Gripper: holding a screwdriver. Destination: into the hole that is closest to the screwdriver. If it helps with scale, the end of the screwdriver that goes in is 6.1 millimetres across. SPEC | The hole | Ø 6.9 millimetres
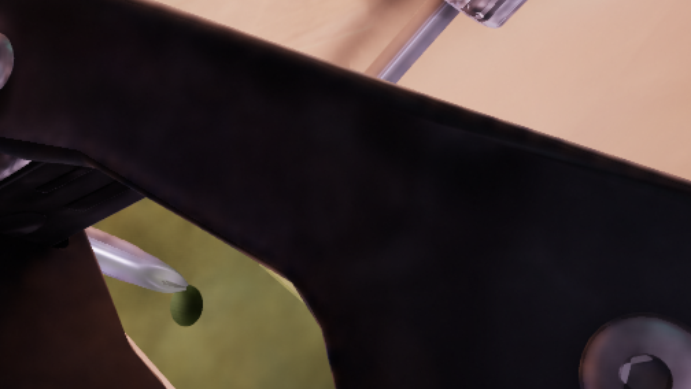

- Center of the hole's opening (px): (186, 305)
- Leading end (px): (185, 286)
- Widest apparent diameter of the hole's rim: 42 px
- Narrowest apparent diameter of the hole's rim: 32 px
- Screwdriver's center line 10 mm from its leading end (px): (140, 268)
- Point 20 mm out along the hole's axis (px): (105, 285)
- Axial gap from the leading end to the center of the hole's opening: 1.7 mm
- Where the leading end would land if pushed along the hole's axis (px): (191, 287)

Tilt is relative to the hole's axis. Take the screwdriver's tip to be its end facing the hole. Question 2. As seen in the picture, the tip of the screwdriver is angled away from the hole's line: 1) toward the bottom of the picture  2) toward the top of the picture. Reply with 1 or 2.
1

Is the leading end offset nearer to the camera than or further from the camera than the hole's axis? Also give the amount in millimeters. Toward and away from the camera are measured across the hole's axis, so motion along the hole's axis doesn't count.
Nearer, 0.3 mm

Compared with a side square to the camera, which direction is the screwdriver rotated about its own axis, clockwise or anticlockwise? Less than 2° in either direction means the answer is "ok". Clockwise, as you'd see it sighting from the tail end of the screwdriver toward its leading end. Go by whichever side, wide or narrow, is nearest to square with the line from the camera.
Clockwise

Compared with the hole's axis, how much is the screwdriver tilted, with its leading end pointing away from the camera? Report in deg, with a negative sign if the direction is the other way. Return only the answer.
-9
